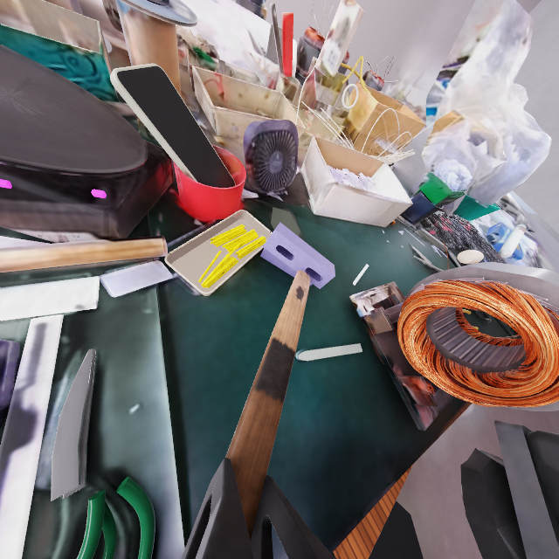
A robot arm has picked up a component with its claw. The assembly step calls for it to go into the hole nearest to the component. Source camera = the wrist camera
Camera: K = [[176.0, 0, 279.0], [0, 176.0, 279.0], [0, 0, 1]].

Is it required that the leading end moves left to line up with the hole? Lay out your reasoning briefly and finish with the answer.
Leading end at (304, 272), hole at (314, 274)
Gap along the axis ≈ 0.6 mm
Pushed straight in, it lands at (304, 272)
Its miss has a component of 9.4 px left
Scale that way ≈ 0.75 px/mm
Offset = 9.4 / 0.75 = 12.5 mm
Answer: No
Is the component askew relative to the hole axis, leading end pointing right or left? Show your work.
Leading end at (304, 272)
50 mm back along its center line: (296, 299)
If it were straight, that would be at (300, 295)
The difference has a component of 3.5 px left
At about 0.89 px/mm, that's 3.5 / 0.89 = 3.9 mm
Its rear end leans asin(3.9 / 50) = 4° that way, so its leading end points right
Answer: Right
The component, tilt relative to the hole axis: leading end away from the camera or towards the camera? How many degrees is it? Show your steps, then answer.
If it were straight, the component would be seen about 32° from end-on
It's seen about 40° from end-on
Its rear end leans 40 - 32 = 8° away from the camera, so its leading end points towards the camera
Answer: 8° towards
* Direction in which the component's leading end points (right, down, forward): [0.29, -0.65, 0.71]
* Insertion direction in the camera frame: [0.21, -0.55, 0.81]
